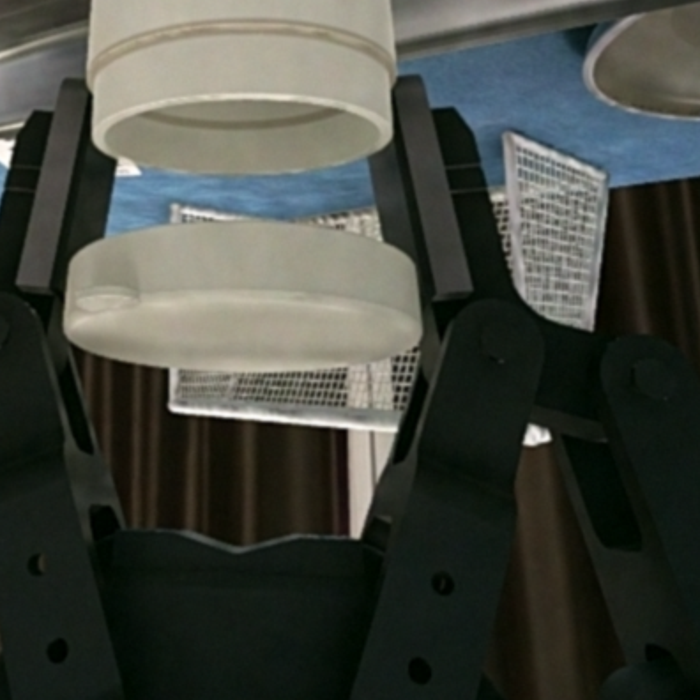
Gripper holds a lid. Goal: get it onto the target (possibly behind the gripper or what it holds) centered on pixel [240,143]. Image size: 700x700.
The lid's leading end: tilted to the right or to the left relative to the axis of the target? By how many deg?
Right, 0.6°
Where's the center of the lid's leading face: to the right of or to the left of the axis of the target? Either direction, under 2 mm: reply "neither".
neither
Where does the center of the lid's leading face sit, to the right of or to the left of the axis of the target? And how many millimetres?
0 mm
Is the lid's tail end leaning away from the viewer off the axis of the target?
No
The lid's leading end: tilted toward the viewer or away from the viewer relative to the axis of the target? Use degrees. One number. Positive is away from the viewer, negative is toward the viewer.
10.4
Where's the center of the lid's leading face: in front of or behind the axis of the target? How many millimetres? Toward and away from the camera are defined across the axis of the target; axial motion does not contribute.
Behind, 8 mm
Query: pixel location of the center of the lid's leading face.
(239, 277)
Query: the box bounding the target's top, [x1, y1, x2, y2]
[92, 94, 393, 176]
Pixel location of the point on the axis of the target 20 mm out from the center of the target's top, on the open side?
(242, 275)
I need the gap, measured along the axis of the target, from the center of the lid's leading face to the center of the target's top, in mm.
19 mm
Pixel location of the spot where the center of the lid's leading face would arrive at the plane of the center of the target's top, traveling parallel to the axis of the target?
(238, 156)
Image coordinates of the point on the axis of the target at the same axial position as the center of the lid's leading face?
(242, 271)
